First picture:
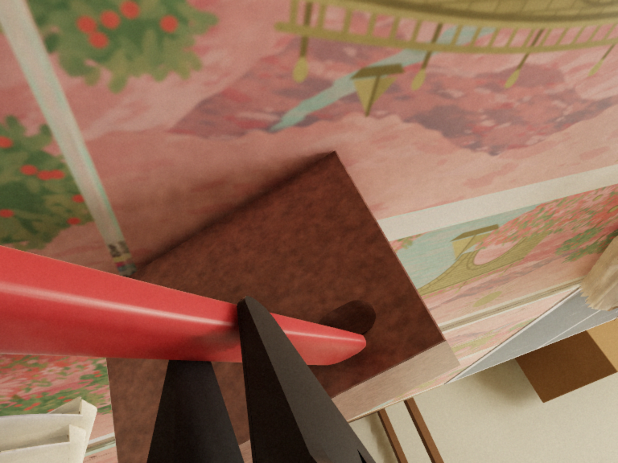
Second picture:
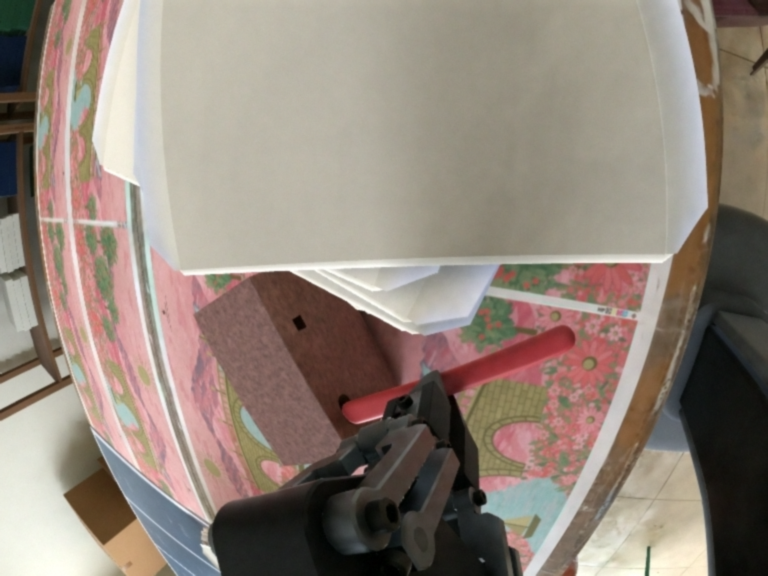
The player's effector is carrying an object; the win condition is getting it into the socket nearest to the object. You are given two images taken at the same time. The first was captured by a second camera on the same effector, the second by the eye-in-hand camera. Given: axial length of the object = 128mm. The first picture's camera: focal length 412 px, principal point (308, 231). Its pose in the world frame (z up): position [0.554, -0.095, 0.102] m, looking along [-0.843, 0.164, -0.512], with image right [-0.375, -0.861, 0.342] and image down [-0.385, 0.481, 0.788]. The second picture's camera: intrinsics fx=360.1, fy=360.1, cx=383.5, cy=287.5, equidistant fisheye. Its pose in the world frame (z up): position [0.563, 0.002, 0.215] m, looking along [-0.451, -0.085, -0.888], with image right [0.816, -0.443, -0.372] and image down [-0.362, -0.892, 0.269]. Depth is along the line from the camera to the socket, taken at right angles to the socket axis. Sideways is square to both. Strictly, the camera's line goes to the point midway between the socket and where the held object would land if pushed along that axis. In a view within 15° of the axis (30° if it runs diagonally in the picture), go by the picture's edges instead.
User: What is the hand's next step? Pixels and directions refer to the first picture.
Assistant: Swing the object's back end 5.9° up in the image, pivoting on its leading end. Shift the object 6.5 mm up in the image and 6.9 mm away from the camera. Then push it straight in.
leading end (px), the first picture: (350, 350)
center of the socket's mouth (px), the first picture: (345, 323)
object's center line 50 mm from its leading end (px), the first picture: (262, 338)
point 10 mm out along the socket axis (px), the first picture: (335, 316)
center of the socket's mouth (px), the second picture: (348, 409)
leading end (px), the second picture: (345, 415)
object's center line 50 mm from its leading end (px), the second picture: (417, 393)
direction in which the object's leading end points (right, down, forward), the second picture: [-0.75, 0.42, 0.51]
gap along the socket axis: 4.1 mm
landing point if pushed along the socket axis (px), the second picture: (339, 416)
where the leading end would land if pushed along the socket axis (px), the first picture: (354, 352)
